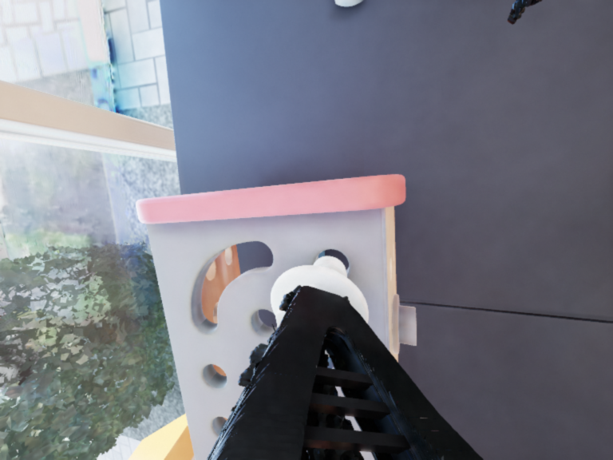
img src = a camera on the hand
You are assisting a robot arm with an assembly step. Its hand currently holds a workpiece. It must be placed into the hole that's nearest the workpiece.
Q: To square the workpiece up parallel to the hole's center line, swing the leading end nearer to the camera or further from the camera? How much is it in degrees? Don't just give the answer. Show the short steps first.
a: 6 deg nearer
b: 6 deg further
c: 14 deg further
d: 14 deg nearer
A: If it were straight, the workpiece would be seen about 22° from end-on
It's seen about 36° from end-on
Its back end leans 36 - 22 = 14° further from the camera, so its leading end points nearer to the camera
Answer: c
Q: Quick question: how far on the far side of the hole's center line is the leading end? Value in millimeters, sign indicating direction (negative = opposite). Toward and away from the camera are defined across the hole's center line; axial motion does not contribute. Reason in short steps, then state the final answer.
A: Leading end at (330, 268), hole at (331, 266)
Gap along the axis ≈ 3.0 mm
Pushed straight in, it lands at (331, 265)
Its miss has a component of 0.5 px nearer to the camera
Scale that way ≈ 2.1 px/mm
Offset = 0.5 / 2.1 = 0.2 mm
Answer: -0.2
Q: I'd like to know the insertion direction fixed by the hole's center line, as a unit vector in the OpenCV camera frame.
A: [0.24, -0.18, 0.95]
